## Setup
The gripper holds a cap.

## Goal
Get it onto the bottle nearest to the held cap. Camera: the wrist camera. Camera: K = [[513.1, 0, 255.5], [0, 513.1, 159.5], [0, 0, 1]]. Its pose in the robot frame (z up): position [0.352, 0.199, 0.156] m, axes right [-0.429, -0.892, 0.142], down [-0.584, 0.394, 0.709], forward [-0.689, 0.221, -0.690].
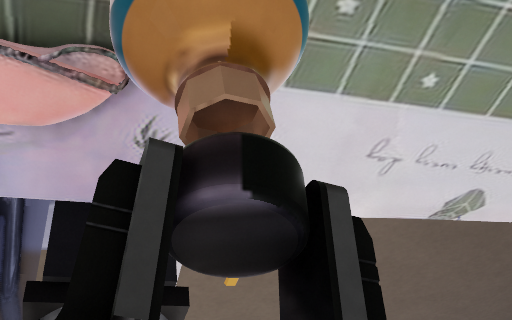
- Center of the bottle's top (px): [227, 132]
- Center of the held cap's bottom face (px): [234, 176]
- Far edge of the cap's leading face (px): [241, 217]
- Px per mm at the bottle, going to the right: 3.9
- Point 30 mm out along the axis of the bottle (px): [241, 226]
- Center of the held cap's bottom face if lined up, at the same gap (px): [236, 191]
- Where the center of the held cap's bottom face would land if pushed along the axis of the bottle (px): [225, 117]

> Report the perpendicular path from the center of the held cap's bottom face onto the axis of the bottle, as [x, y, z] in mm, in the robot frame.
[-4.7, 2.1, 0.0]

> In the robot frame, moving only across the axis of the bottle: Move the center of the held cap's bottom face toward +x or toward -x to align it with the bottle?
-x

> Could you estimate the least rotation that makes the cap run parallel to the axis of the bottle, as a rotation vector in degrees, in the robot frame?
[6, -2, 0]

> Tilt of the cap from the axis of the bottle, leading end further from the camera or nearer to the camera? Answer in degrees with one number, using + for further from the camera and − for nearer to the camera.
0

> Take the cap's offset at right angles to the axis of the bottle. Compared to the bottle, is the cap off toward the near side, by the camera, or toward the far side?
Toward the near side, 5.1 mm.

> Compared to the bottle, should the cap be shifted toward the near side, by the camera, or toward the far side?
Toward the far side, 5.1 mm.

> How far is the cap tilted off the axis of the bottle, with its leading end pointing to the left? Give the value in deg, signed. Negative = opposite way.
-6

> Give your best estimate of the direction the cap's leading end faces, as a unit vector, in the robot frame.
[-0.04, -0.10, -0.99]
